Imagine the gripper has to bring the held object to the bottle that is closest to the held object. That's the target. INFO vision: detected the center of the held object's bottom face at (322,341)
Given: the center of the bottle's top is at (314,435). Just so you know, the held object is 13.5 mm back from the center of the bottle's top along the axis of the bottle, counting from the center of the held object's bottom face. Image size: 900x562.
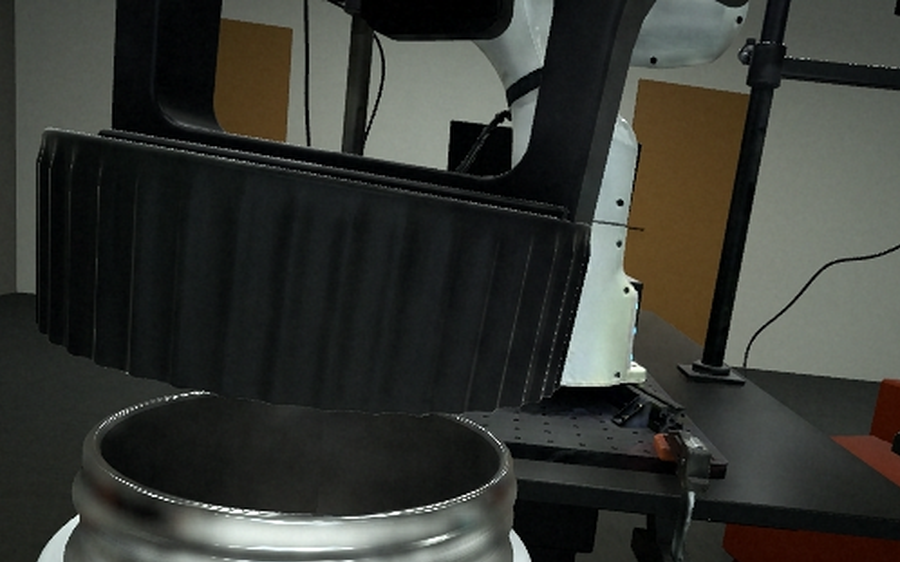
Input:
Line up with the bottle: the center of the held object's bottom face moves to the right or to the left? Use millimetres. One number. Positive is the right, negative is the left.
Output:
0

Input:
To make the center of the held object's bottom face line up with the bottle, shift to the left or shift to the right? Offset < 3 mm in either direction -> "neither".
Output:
neither

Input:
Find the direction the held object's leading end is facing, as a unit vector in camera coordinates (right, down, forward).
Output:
[-0.17, 0.97, 0.19]

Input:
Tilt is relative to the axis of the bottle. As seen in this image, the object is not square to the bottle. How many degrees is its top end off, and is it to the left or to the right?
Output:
2 degrees, to the right

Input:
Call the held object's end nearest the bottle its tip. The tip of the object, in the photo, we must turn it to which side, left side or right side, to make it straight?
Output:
right

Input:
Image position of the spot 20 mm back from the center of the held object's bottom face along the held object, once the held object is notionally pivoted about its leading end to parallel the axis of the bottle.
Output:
(334,196)

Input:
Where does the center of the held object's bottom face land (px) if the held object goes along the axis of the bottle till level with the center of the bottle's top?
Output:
(315,433)

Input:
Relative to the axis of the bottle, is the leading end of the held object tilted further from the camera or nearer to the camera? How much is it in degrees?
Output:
further, 1 deg

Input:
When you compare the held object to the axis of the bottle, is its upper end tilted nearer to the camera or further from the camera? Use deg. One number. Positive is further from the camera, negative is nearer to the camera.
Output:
-1

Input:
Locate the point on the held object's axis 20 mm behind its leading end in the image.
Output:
(340,197)

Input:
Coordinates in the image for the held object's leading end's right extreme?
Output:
(551,369)

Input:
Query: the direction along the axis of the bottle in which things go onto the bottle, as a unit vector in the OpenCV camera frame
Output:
[-0.13, 0.97, 0.19]
